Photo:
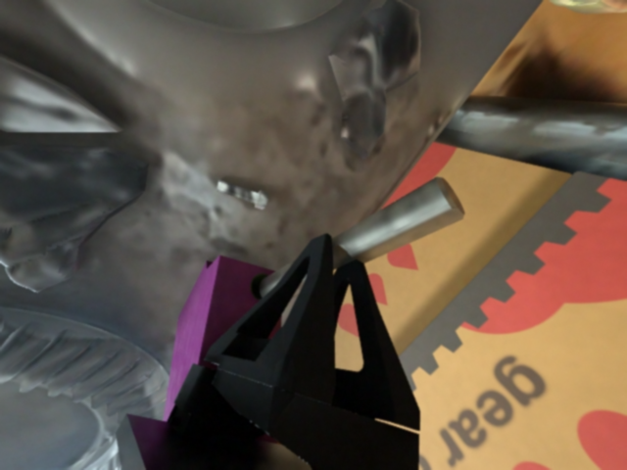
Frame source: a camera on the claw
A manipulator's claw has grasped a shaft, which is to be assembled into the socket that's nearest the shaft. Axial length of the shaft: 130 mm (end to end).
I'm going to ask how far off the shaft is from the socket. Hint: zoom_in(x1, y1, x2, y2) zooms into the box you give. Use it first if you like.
zoom_in(190, 230, 290, 330)
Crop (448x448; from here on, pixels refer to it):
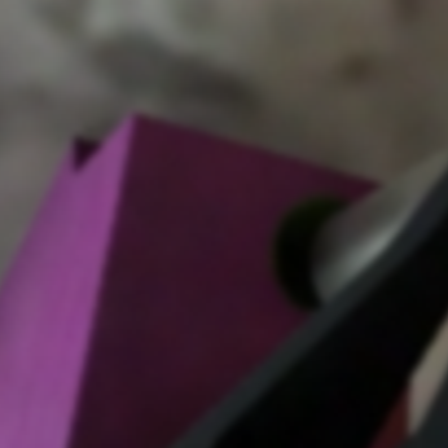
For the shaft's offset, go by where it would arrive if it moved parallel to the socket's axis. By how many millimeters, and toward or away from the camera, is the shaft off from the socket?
2.1 mm away from the camera.
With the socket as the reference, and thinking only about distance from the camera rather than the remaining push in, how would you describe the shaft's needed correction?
Closer to the camera
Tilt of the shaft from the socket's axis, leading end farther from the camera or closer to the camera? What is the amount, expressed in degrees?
closer, 2.0°
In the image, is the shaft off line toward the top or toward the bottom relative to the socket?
Toward the bottom
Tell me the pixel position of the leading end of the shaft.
[359, 271]
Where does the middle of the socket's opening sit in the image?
[333, 260]
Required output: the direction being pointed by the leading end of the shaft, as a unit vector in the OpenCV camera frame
[-0.67, 0.43, 0.60]
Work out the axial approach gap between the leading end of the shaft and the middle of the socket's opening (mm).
1.5 mm
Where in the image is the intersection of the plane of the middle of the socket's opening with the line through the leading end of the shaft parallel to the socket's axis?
[355, 274]
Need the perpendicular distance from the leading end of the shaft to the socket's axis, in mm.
4.4 mm
